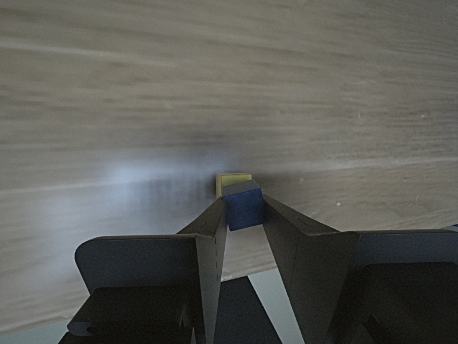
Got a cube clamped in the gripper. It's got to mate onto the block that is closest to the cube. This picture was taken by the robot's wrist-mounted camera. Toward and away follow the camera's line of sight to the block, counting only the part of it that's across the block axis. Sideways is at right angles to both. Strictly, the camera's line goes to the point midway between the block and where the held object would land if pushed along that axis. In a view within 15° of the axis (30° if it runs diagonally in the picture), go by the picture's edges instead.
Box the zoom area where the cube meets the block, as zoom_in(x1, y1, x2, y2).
zoom_in(190, 140, 290, 240)
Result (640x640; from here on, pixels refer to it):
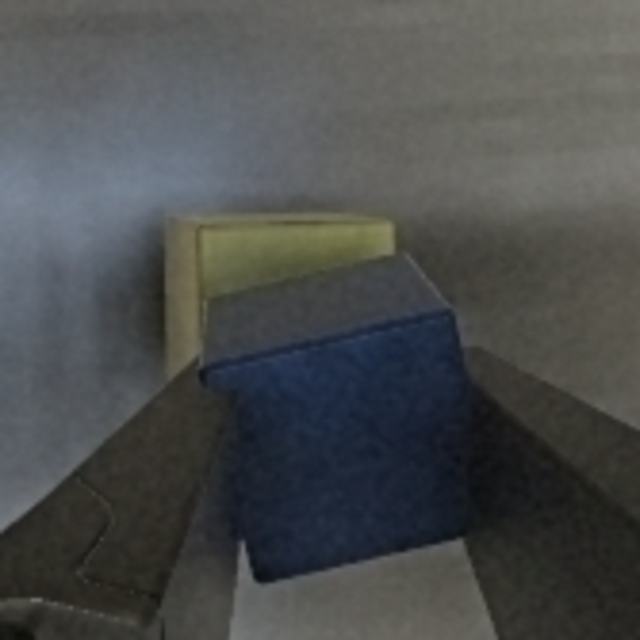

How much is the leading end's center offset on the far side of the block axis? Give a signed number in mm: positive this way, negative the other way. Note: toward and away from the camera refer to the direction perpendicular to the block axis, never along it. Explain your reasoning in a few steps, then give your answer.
Leading end at x=326, y=363, block at x=300, y=324
Gap along the axis ≈ 7.7 mm
Pushed straight on, it lands at x=307, y=352
Its miss has a component of 19.9 px away from the camera
Scale that way ≈ 7.17 px/mm
Offset = 19.9 / 7.17 = 2.8 mm
Final answer: 2.8

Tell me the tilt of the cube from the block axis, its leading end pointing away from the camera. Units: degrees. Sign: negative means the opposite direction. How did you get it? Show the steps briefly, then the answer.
Leading end at x=326, y=363
20 mm back along its center line: x=345, y=428
If it were straight, that would be at x=387, y=400
The difference has a component of 21.4 px toward the camera
At about 8.87 px/mm, that's 21.4 / 8.87 = 2.4 mm
Its back end leans asin(2.4 / 20) = 7° that way, so its leading end points away from the camera
Final answer: 7

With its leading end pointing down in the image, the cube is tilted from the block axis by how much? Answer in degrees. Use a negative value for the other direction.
-14

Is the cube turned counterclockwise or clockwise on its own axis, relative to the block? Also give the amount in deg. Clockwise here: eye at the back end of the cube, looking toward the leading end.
counterclockwise, 14°

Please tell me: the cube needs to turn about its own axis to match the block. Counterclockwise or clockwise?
clockwise

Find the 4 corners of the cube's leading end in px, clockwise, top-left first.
x=203, y=297, x=406, y=248, x=446, y=428, x=249, y=474

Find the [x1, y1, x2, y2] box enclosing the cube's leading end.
[203, 248, 446, 474]

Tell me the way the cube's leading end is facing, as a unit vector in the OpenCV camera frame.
[-0.02, -0.18, 0.98]

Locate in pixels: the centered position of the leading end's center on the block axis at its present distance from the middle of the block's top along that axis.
x=319, y=333

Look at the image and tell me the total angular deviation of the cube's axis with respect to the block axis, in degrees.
15°
